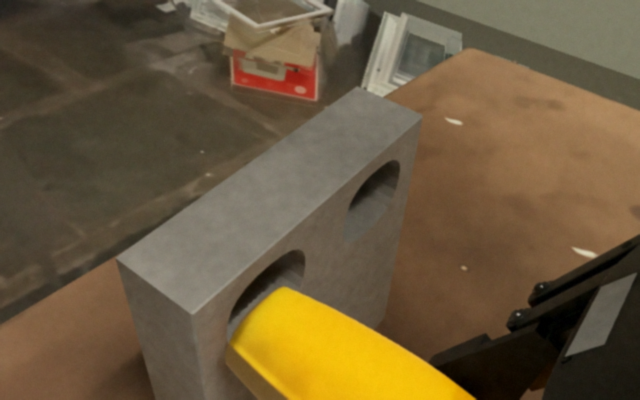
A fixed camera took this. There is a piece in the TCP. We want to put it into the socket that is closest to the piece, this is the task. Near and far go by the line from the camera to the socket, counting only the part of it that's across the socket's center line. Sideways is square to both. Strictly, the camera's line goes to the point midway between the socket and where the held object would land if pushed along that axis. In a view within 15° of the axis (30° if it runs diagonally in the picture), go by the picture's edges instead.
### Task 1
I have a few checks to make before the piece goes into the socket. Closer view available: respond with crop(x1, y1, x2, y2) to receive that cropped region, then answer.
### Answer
crop(60, 90, 370, 400)
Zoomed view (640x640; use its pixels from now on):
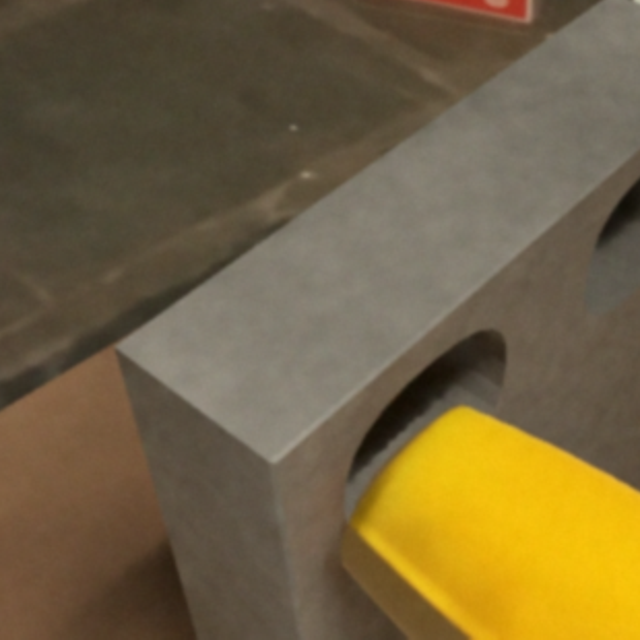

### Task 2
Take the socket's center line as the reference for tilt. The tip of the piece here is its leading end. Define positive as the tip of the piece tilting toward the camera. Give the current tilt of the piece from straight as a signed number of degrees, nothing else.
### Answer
5

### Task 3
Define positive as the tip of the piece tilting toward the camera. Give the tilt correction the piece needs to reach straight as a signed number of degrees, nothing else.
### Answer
-5

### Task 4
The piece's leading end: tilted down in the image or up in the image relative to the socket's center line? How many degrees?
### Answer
Up, 1°

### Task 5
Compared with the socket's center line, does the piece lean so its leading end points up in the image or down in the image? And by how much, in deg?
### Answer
Up, 1°

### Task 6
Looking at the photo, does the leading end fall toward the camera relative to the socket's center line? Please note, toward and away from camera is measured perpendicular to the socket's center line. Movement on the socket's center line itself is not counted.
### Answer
Yes

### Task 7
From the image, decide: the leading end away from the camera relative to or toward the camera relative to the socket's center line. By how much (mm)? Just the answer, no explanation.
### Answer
Toward, 8.2 mm

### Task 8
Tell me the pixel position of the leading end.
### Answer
[391, 474]

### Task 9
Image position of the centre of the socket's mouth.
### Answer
[430, 431]

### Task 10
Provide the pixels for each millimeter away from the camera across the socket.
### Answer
3.1

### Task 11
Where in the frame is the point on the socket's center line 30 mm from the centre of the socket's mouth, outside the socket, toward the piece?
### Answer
[614, 555]

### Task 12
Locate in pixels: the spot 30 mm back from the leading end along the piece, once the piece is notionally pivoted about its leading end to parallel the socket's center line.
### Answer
[584, 611]
